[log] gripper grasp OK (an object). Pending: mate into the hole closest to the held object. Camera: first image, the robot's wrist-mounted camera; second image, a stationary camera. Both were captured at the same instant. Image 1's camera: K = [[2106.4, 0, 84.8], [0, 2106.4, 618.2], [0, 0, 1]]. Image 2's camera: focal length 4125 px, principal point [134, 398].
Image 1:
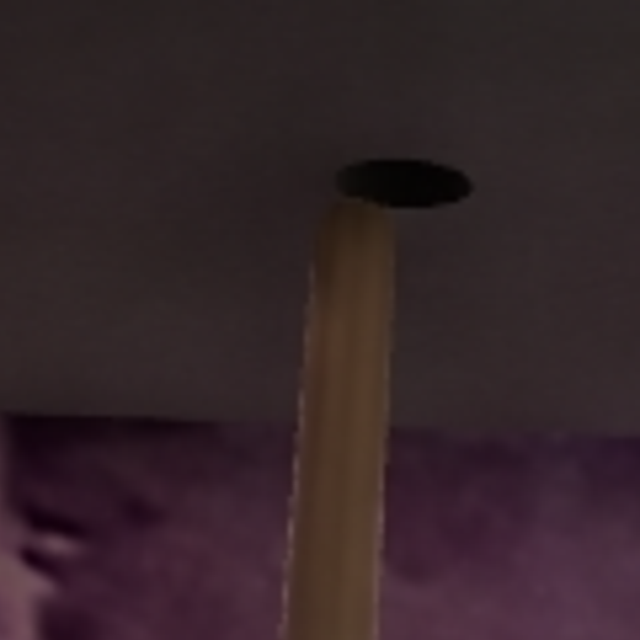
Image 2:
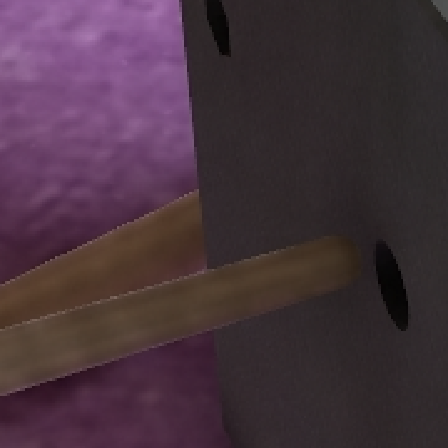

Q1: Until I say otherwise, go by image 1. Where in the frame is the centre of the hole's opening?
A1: [401, 184]
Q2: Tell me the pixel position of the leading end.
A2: [357, 204]
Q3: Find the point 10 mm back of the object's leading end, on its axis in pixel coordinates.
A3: [344, 396]
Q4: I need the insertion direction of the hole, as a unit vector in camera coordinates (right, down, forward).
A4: [0.10, -0.99, 0.14]
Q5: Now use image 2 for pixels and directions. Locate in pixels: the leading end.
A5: [358, 255]
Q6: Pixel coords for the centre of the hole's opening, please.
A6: [391, 285]
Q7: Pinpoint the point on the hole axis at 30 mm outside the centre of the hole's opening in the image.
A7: [17, 390]
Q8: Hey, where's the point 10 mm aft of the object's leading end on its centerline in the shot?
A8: [235, 292]
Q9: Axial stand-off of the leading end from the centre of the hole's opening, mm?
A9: 1.9 mm
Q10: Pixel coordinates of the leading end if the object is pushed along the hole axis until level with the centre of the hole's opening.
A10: [381, 248]
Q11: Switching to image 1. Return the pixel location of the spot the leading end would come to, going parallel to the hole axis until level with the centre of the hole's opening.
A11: [360, 168]
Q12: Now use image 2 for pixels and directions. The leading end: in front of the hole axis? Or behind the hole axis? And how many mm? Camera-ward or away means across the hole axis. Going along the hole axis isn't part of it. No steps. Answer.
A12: Behind, 0.1 mm
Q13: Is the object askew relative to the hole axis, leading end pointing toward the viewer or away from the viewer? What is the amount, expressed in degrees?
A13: Away, 1 degree
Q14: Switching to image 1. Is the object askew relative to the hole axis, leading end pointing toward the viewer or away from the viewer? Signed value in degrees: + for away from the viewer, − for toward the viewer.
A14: 0
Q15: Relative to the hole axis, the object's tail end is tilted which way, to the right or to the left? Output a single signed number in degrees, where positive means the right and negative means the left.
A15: +1
